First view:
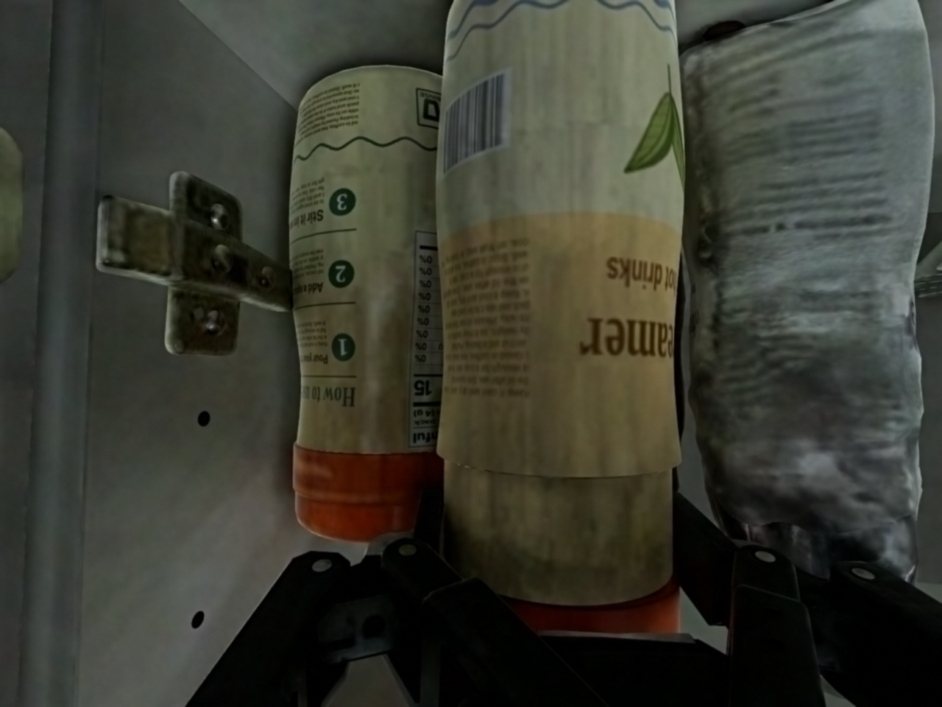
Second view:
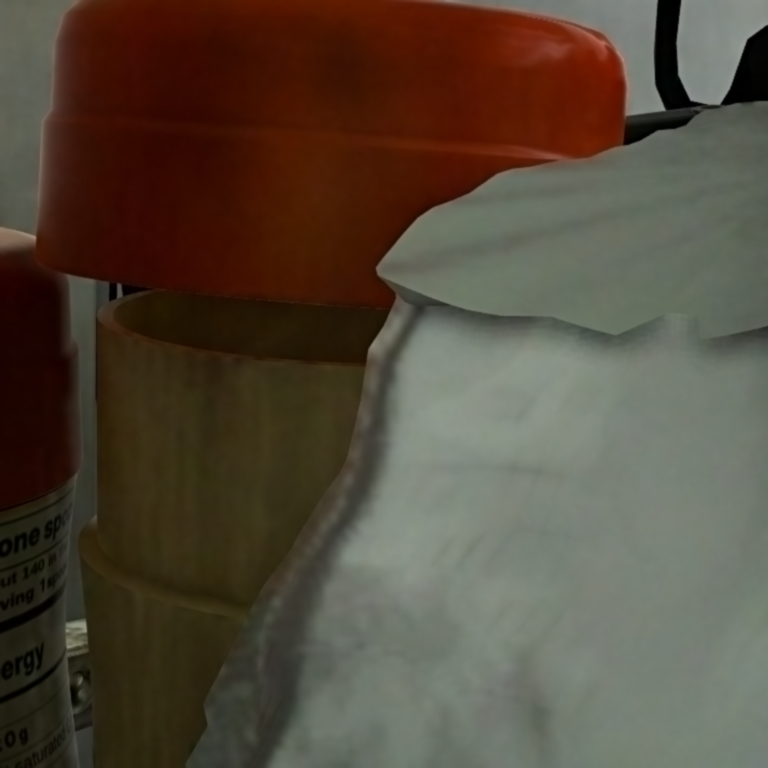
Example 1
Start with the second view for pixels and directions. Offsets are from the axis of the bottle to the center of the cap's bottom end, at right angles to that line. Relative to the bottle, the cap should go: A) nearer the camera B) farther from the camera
B

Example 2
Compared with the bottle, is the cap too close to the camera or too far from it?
Too close

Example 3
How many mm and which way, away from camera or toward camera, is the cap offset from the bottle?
4.7 mm toward the camera.

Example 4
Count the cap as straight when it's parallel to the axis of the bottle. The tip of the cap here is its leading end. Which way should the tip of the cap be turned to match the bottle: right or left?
Right

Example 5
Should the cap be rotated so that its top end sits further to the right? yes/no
no

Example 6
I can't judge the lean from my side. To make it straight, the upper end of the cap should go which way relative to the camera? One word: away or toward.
toward

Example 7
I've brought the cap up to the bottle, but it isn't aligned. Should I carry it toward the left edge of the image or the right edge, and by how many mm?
The right edge, 4.4 mm

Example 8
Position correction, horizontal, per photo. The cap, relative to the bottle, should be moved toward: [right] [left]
Right
